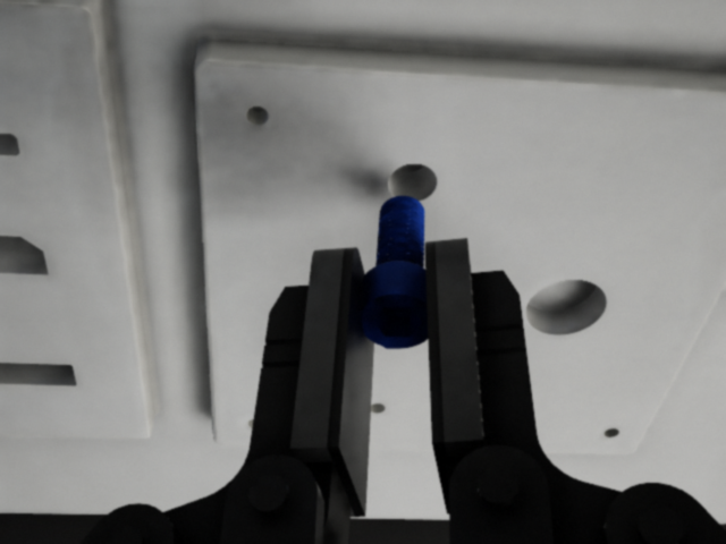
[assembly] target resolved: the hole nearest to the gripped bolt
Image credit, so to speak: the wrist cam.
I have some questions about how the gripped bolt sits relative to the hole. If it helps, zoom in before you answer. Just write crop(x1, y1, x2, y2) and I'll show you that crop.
crop(310, 80, 560, 330)
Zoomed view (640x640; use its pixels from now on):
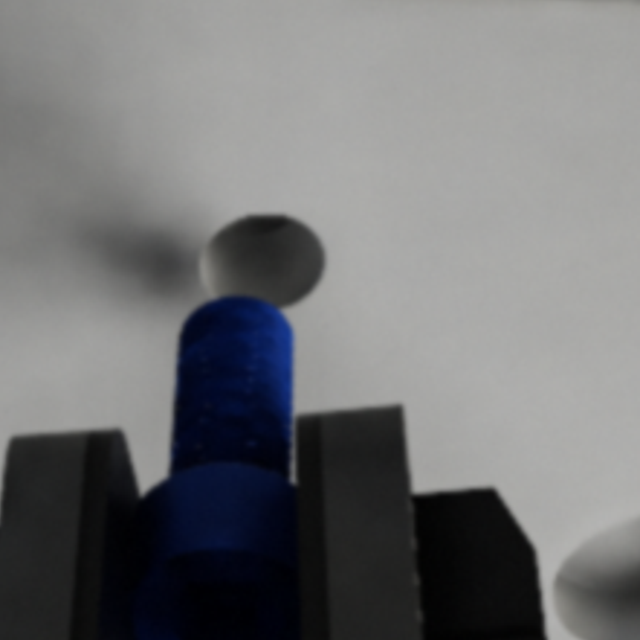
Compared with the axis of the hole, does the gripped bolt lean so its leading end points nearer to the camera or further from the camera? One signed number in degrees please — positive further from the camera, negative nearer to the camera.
2
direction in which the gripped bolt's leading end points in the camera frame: [0.06, -0.67, 0.74]
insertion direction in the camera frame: [-0.03, -0.70, 0.72]
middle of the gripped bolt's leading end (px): (236, 339)
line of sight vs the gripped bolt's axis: 39°
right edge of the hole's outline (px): (323, 257)
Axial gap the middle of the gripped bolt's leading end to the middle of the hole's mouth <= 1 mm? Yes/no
no
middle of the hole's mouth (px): (262, 264)
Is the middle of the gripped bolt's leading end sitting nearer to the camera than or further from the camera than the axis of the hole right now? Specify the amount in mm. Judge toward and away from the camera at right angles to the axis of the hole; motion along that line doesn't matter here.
2 mm further
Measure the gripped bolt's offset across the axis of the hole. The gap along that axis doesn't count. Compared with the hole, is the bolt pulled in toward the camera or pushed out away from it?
Pushed out
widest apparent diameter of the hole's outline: 122 px
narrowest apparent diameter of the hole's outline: 95 px
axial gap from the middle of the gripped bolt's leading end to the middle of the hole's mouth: 6 mm
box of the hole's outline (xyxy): [202, 215, 322, 311]
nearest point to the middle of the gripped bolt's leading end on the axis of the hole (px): (269, 317)
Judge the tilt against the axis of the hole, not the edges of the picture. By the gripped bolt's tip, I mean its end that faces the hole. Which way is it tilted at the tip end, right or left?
right
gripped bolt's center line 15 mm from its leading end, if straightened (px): (251, 484)
